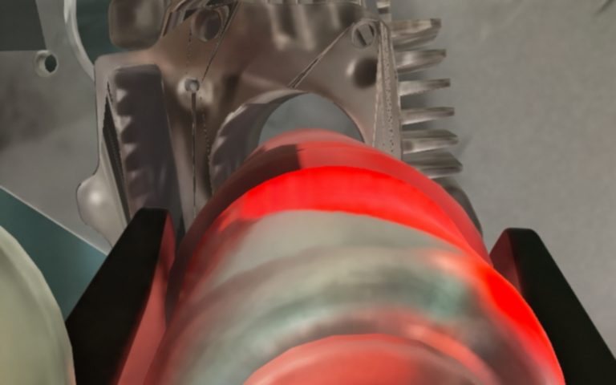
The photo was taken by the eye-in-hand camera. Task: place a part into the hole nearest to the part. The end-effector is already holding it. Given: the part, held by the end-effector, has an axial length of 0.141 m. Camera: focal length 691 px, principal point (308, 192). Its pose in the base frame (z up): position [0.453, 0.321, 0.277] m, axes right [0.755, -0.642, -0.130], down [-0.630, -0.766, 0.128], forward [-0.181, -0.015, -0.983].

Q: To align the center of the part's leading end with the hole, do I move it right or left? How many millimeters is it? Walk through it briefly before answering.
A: Leading end at (311, 211), hole at (288, 169)
Gap along the axis ≈ 17.1 mm
Pushed straight in, it lands at (318, 202)
Its miss has a component of 30.0 px right
Scale that way ≈ 3.28 px/mm
Offset = 30.0 / 3.28 = 9.1 mm
Answer: 9.1 mm left
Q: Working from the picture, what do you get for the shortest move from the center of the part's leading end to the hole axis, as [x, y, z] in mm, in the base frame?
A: [-0.5, 13.5, 0.0]
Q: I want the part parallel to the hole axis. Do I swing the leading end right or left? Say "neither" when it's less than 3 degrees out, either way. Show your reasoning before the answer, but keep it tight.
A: Leading end at (311, 211)
50 mm back along its center line: (318, 248)
If it were straight, that would be at (280, 248)
The difference has a component of 37.6 px right
At about 4.81 px/mm, that's 37.6 / 4.81 = 7.8 mm
Its back end leans asin(7.8 / 50) = 9° that way, so its leading end points left
Answer: right
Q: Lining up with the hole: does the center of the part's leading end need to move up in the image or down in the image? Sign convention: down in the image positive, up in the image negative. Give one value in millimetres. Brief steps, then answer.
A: Leading end at (311, 211), hole at (288, 169)
Gap along the axis ≈ 17.1 mm
Pushed straight in, it lands at (318, 202)
Its miss has a component of 32.6 px down in the image
Scale that way ≈ 3.29 px/mm
Offset = 32.6 / 3.29 = 9.9 mm
Answer: -9.9
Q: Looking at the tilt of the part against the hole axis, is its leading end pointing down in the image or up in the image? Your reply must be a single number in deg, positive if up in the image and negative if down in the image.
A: 0
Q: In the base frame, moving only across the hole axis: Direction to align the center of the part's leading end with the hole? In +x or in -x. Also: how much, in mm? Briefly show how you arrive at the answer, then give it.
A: Move right ≈ -9.1 mm, along [0.76, -0.65, 0.00]
Move down in the image ≈ -9.9 mm, along [-0.65, -0.76, 0.00]
x: -9.1 × 0.76 + -9.9 × -0.65 = -0.5 mm
Answer: 0.5 mm -x
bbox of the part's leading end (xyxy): [227, 128, 393, 292]
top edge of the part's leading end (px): (311, 127)
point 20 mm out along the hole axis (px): (276, 176)
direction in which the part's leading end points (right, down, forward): [-0.03, -0.12, 0.99]
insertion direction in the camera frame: [0.13, -0.13, 0.98]
